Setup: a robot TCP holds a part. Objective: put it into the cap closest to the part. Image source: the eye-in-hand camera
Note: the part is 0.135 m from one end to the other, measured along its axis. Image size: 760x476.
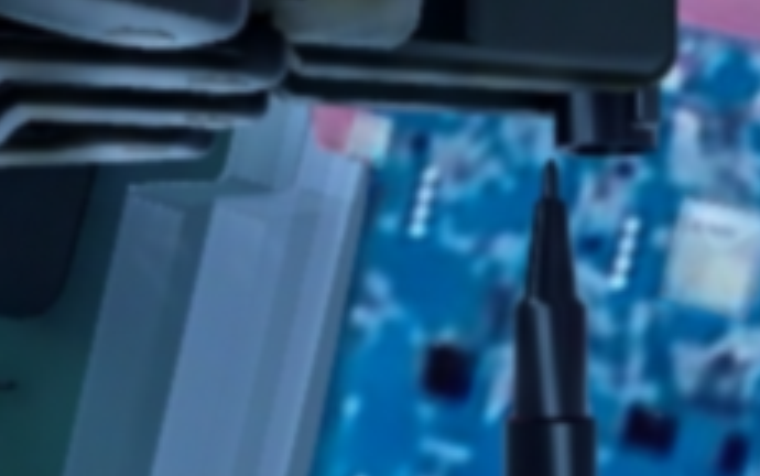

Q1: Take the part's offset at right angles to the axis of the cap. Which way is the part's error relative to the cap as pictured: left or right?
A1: Left
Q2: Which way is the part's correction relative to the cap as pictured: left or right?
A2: Right
